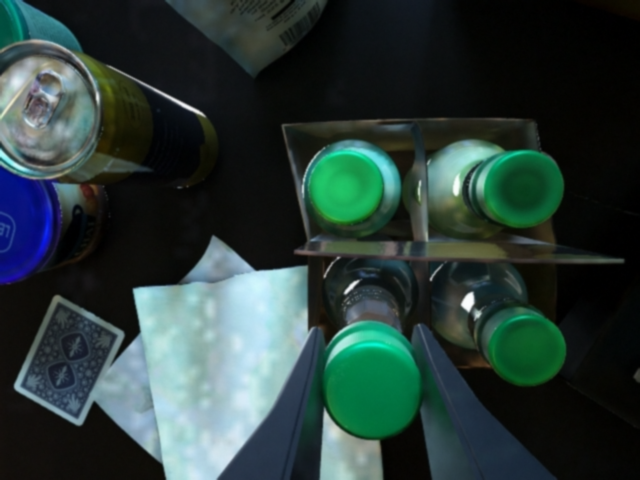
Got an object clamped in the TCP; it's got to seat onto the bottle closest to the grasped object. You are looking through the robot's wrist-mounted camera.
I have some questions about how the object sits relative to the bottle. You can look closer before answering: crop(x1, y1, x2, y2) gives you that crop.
crop(270, 270, 460, 460)
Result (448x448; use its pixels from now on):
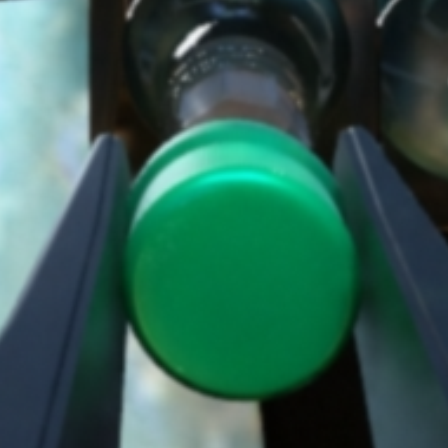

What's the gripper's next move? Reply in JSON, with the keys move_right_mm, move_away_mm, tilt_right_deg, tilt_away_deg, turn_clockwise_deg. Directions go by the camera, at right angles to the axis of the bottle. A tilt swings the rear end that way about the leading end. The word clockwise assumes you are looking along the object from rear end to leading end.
{"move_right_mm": 1.0, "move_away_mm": 1.5, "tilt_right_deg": -2, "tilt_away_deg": 2, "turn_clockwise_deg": 0}
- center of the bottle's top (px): [239, 159]
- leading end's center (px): [234, 223]
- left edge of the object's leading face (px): [127, 224]
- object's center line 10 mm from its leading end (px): [237, 254]
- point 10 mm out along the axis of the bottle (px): [240, 182]
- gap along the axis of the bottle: 28.5 mm
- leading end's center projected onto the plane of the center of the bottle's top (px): [232, 149]
